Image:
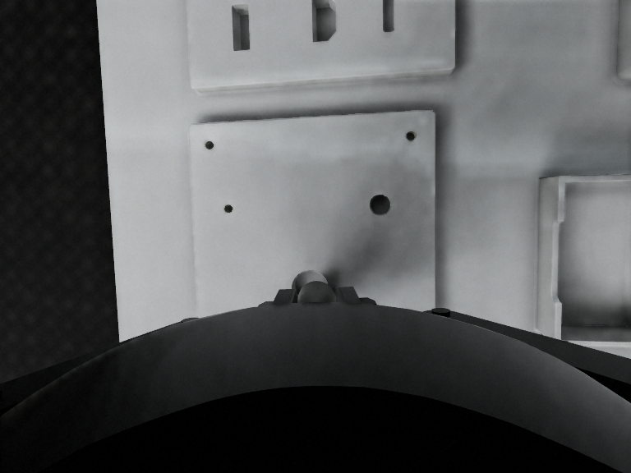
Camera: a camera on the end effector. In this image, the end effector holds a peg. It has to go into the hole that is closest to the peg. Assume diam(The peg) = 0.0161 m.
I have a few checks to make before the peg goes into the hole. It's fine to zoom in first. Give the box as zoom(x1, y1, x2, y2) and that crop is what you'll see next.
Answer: zoom(280, 250, 380, 350)
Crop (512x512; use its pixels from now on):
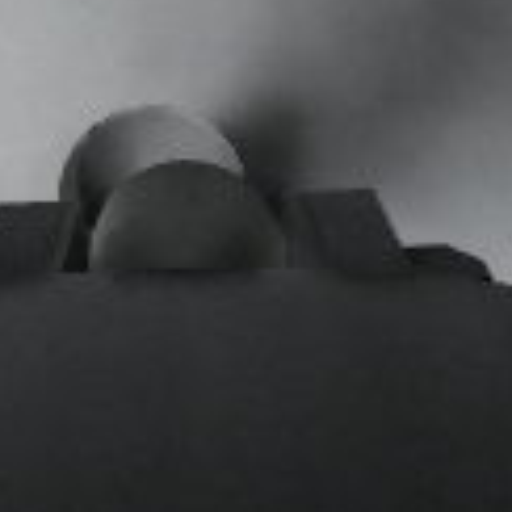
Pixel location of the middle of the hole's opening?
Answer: (153, 202)
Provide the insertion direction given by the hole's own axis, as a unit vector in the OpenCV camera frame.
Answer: [0.16, -0.09, 0.98]
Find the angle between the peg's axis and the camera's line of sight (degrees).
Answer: 18°
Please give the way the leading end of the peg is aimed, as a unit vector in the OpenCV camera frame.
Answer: [0.00, -0.16, 0.99]
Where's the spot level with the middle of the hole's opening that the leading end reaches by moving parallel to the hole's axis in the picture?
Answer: (196, 232)
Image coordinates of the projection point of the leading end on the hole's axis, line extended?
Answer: (141, 217)
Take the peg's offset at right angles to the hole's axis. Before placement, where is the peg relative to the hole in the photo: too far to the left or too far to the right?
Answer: It's too far to the right.
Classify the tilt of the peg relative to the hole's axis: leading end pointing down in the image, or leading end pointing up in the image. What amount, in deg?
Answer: up, 4°
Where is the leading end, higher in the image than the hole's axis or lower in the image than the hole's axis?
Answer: lower
